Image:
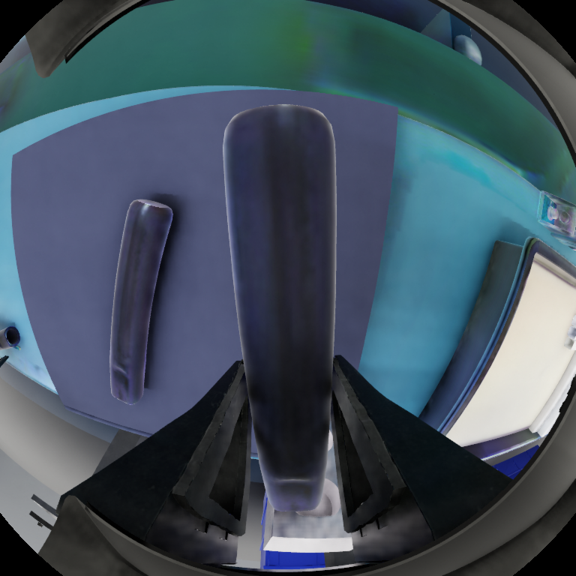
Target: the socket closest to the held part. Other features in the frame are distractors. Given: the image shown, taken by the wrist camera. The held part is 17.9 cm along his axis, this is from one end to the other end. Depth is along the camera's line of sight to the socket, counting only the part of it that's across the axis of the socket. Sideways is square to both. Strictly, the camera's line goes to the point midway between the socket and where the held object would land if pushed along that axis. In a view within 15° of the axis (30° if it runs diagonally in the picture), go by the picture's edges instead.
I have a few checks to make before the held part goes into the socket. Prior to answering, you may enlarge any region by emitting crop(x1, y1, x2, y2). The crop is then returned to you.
crop(190, 300, 440, 550)
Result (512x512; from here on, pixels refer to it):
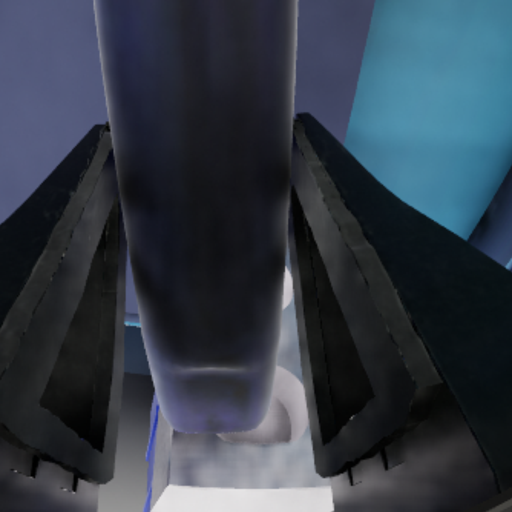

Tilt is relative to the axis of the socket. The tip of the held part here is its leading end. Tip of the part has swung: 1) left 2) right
2

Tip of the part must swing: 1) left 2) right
1

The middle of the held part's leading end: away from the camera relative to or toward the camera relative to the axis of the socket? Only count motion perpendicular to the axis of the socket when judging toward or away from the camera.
toward

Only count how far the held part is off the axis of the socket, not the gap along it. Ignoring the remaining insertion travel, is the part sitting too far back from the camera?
No.

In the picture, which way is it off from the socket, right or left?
left

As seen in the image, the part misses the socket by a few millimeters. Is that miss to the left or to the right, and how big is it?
To the left, 12.9 mm
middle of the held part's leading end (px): (215, 395)
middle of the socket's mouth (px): (258, 404)
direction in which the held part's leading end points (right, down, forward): [0.04, 0.95, 0.30]
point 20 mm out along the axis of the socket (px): (276, 377)
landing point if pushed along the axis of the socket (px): (209, 404)
